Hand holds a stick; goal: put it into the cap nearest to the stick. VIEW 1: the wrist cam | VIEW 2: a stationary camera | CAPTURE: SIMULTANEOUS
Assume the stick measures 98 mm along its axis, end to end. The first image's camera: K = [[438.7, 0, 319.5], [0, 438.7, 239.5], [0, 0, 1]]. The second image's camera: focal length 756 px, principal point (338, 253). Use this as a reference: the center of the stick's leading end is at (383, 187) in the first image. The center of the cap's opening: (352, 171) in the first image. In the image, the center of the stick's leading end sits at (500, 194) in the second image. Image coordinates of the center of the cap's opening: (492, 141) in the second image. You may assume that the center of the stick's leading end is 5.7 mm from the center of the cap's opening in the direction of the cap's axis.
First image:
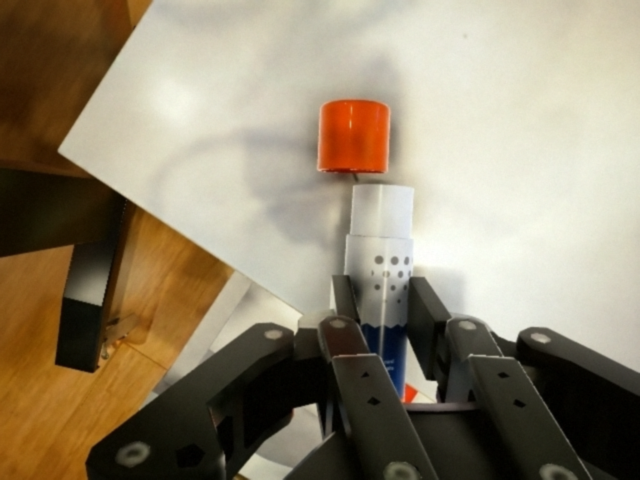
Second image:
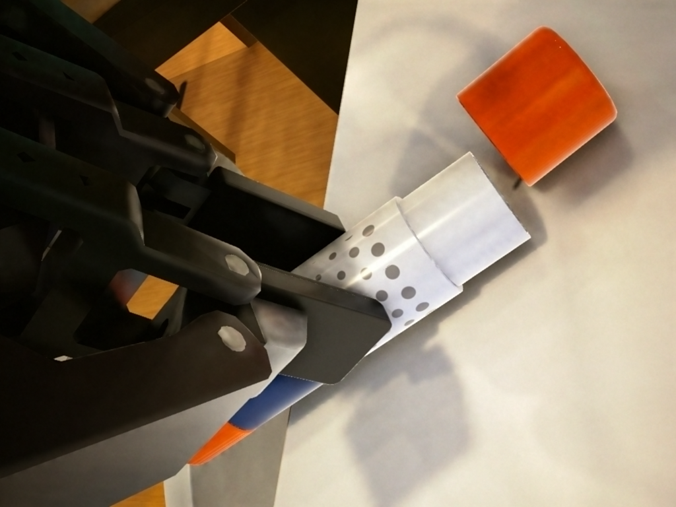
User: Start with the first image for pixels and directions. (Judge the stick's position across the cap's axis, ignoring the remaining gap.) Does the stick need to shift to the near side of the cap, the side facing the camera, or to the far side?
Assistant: near
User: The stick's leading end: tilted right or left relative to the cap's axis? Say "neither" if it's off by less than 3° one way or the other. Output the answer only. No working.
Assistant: neither
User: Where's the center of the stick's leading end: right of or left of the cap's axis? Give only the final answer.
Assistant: Right
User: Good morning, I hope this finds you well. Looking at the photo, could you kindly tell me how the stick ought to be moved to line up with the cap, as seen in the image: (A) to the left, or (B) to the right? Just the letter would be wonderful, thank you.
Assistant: A
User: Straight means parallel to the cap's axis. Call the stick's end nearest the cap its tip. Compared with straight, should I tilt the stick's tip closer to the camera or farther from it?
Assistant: Closer to the camera.
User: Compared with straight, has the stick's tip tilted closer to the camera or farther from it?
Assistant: Farther from the camera.
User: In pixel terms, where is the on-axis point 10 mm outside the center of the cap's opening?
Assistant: (351, 197)
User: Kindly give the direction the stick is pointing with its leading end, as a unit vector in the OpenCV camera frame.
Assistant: [0.06, -1.00, -0.03]
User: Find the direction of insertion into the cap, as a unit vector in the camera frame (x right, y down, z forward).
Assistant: [0.04, -0.99, -0.10]
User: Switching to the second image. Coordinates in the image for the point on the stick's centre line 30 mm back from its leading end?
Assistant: (391, 269)
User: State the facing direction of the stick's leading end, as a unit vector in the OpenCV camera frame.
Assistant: [0.79, -0.56, -0.24]
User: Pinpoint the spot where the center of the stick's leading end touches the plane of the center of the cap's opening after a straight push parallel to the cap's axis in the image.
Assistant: (521, 177)
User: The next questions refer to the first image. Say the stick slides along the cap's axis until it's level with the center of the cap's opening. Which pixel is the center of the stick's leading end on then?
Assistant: (383, 172)
